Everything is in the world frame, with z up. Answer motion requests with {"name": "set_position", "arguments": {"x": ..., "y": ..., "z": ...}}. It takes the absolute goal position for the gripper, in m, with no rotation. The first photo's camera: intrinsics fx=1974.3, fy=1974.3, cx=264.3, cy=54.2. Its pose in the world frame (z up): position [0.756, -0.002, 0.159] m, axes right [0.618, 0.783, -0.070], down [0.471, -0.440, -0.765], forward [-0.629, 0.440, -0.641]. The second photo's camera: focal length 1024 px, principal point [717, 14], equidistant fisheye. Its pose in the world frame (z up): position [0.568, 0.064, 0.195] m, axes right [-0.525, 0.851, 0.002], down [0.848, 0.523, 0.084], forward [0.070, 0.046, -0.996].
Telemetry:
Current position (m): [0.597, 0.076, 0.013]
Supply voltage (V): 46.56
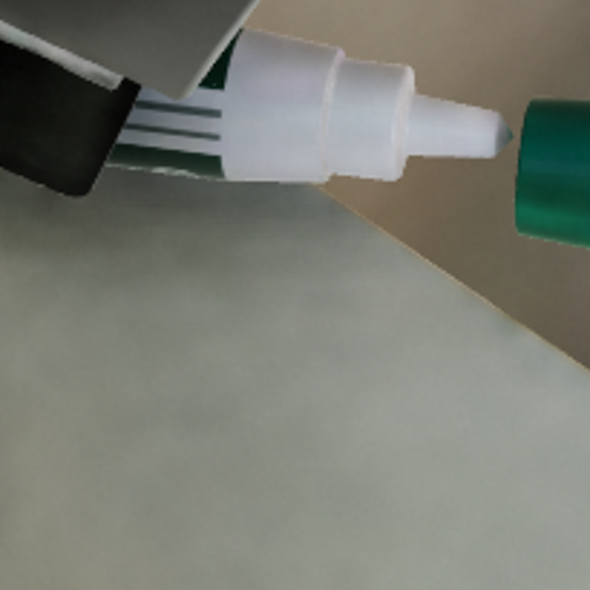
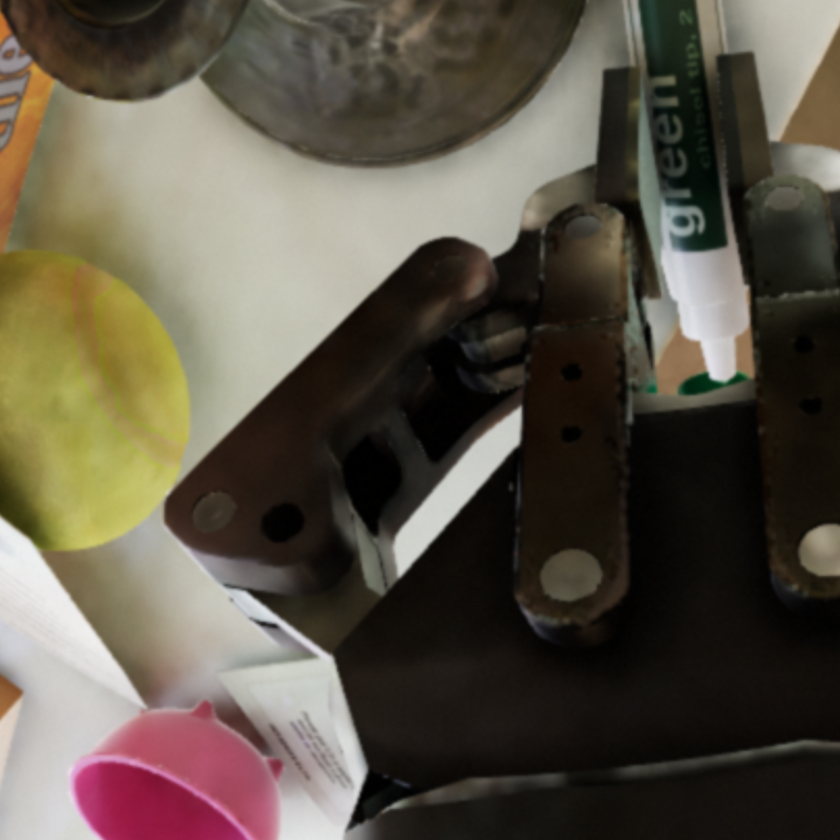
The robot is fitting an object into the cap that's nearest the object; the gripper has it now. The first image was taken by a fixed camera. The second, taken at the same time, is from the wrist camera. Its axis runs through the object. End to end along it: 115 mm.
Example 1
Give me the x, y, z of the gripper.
[0.597, 0.076, 0.013]
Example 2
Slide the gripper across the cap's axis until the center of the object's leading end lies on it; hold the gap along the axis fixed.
{"name": "set_position", "arguments": {"x": 0.598, "y": 0.074, "z": 0.011}}
